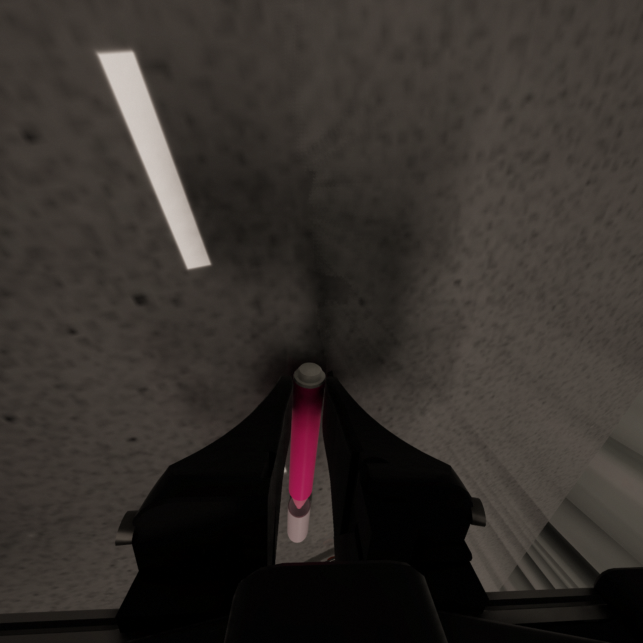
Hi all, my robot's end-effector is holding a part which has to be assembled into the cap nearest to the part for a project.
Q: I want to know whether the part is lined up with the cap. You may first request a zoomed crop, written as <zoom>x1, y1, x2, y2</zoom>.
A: <zoom>240, 460, 340, 560</zoom>
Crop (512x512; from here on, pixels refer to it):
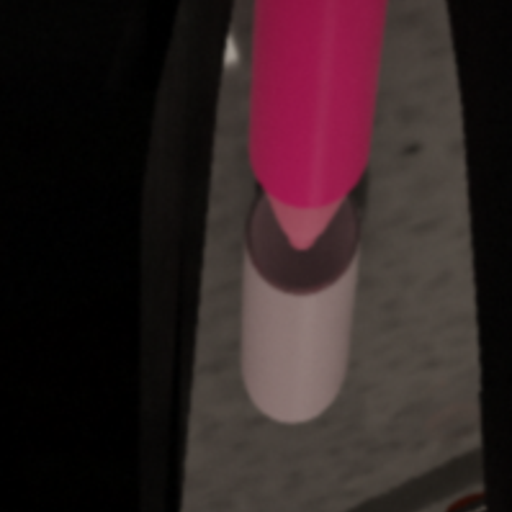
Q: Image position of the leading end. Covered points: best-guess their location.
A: (301, 238)
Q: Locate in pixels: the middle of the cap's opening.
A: (303, 227)
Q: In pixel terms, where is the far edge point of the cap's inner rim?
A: (306, 171)
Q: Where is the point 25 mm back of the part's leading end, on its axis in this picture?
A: (310, 131)
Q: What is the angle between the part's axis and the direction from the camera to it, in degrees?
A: 26
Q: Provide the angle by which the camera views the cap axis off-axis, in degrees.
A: 26
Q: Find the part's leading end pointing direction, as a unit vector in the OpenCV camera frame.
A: [-0.09, 0.89, 0.44]
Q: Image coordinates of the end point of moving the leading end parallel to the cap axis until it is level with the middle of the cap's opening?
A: (301, 244)
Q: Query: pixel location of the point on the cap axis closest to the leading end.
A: (303, 222)
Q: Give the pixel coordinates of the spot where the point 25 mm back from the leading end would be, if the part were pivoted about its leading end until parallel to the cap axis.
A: (308, 130)
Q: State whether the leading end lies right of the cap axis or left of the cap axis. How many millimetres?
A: 0.1 mm left
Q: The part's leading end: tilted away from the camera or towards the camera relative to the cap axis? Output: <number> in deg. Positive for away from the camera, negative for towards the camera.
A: 0
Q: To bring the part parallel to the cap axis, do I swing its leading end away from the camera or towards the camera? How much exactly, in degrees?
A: 0°
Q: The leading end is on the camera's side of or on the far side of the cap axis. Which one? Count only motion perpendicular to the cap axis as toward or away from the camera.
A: Camera's side
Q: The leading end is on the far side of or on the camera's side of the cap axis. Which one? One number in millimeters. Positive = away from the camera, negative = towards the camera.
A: -2.0
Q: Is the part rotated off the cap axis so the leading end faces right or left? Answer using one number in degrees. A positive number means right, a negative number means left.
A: 0
